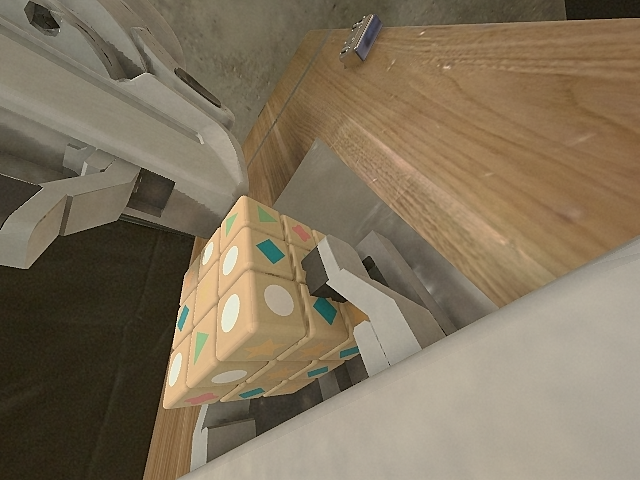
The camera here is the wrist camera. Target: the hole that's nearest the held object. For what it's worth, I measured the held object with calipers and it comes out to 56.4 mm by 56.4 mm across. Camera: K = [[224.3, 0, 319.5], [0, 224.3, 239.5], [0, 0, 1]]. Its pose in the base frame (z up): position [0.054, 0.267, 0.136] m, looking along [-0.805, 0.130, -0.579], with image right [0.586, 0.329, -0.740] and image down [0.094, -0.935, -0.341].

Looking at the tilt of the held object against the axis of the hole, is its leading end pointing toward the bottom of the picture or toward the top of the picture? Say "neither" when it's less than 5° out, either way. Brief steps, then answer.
Leading end at (316, 311)
50 mm back along its center line: (221, 294)
If it were straight, that would be at (220, 291)
The difference has a component of 2.6 px toward the bottom of the picture
At about 2.77 px/mm, that's 2.6 / 2.77 = 0.9 mm
Its tail end leans asin(0.9 / 50) = 1° that way, so its leading end points toward the top of the picture
Answer: neither

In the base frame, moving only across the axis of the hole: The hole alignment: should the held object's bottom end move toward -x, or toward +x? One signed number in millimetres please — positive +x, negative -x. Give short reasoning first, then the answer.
Move toward the bottom of the picture ≈ -0.6 mm, along [0.21, -0.98, 0.00]
Move away from the viewer ≈ 2.8 mm, along [-0.98, -0.21, 0.00]
x: -0.6 × 0.21 + 2.8 × -0.98 = -2.9 mm
Answer: -2.9

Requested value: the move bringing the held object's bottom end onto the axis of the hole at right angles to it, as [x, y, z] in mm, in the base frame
[-2.9, 0.0, 0.0]

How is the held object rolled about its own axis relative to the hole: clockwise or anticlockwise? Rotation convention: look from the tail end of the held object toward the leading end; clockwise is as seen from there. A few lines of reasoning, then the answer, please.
Across its leading end, its midline runs from (304, 269) to (333, 370)
Matched to the hole, that would run from (303, 270) to (335, 368)
So it's rolled about 3° clockwise
Answer: clockwise

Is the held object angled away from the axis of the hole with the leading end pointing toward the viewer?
no

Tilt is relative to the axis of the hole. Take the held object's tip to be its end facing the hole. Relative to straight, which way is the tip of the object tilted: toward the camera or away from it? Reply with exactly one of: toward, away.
away

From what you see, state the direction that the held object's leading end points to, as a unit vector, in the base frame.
[-0.06, 0.01, -1.00]

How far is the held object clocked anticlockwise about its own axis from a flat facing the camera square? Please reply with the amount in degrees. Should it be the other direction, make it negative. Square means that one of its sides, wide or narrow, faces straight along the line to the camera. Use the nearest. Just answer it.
+36

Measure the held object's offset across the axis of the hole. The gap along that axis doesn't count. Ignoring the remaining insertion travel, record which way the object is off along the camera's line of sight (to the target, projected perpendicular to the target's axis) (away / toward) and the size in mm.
Toward, 2.8 mm

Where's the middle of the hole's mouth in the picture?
(356, 318)

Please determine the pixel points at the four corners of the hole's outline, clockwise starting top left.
(315, 305), (369, 254), (422, 340), (340, 393)

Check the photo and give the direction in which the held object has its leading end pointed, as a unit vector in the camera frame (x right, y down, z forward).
[0.71, 0.33, 0.63]

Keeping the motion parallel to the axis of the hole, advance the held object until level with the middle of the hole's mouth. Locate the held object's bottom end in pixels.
(359, 320)

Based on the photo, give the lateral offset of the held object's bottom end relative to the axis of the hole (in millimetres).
2.9 mm
